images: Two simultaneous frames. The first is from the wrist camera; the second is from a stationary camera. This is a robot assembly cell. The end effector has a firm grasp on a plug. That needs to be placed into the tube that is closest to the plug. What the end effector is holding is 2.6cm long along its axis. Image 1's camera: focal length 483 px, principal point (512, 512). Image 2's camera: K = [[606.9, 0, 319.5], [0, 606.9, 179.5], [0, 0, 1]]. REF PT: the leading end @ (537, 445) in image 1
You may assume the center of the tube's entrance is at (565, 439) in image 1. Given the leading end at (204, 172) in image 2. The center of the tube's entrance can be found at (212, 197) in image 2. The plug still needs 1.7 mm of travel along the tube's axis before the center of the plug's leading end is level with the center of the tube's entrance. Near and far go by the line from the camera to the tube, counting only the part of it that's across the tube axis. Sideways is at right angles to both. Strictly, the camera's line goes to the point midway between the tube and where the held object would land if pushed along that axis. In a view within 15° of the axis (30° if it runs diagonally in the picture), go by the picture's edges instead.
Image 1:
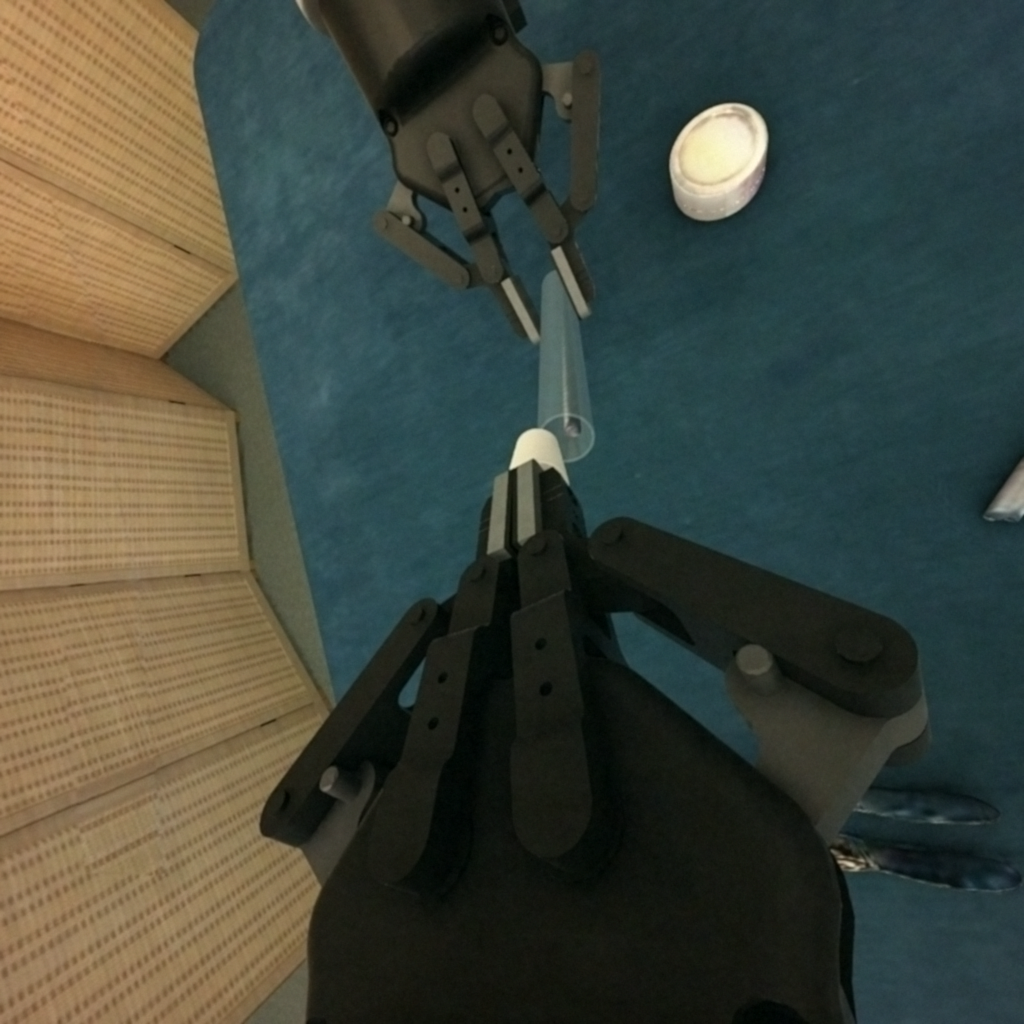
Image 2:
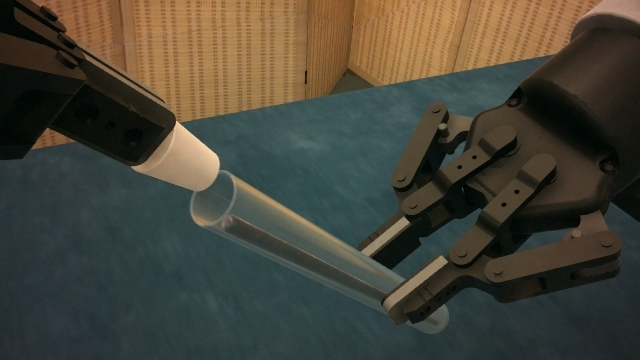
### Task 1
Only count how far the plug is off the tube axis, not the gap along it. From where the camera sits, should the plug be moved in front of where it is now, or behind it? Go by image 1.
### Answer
in front
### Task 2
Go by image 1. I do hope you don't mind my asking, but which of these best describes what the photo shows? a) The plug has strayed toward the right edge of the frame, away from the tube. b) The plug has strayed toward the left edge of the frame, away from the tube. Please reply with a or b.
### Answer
b
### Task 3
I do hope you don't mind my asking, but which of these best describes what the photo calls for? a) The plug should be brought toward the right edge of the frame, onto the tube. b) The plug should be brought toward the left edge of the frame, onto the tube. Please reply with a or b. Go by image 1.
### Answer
a
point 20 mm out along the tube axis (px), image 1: (567, 470)
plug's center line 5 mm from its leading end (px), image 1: (537, 453)
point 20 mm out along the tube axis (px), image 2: (170, 175)
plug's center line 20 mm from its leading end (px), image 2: (163, 148)
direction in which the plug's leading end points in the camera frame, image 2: [0.53, 0.37, 0.76]
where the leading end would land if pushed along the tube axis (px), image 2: (207, 174)
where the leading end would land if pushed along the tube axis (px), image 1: (537, 443)
